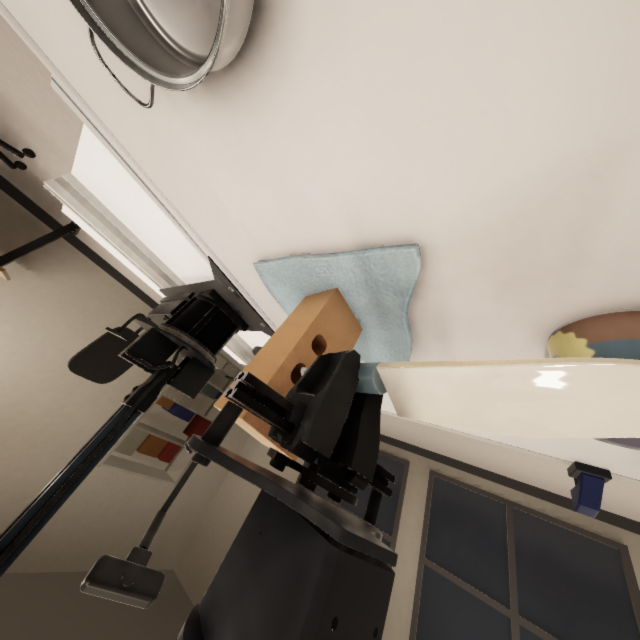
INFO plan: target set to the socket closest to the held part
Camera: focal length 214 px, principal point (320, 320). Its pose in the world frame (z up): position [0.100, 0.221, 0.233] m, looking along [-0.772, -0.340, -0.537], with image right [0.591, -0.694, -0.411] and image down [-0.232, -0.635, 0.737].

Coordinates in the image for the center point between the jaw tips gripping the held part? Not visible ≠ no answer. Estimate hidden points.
(353, 363)

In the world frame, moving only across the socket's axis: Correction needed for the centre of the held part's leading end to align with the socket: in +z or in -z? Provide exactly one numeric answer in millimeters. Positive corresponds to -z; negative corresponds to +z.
0

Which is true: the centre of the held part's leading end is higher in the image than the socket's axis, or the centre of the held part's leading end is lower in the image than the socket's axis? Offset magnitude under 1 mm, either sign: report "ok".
ok

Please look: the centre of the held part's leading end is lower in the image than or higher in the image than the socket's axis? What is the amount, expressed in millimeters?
0 mm

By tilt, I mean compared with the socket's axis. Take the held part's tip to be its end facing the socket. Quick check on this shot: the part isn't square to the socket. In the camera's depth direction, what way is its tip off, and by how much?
Away from the camera, 9°

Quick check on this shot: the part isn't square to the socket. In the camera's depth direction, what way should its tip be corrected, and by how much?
Toward the camera, 9°

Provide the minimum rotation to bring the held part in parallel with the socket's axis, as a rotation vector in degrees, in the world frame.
[0, 2, -9]

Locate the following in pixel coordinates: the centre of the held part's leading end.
(302, 375)

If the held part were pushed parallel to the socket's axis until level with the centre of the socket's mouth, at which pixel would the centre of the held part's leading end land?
(300, 375)

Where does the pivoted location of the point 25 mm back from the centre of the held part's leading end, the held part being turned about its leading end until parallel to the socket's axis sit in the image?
(328, 378)

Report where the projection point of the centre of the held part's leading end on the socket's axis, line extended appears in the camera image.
(302, 375)

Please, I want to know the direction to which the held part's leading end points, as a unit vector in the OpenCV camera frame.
[-0.61, 0.19, 0.77]

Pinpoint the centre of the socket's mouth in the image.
(300, 375)

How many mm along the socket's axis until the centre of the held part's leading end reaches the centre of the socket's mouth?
2 mm
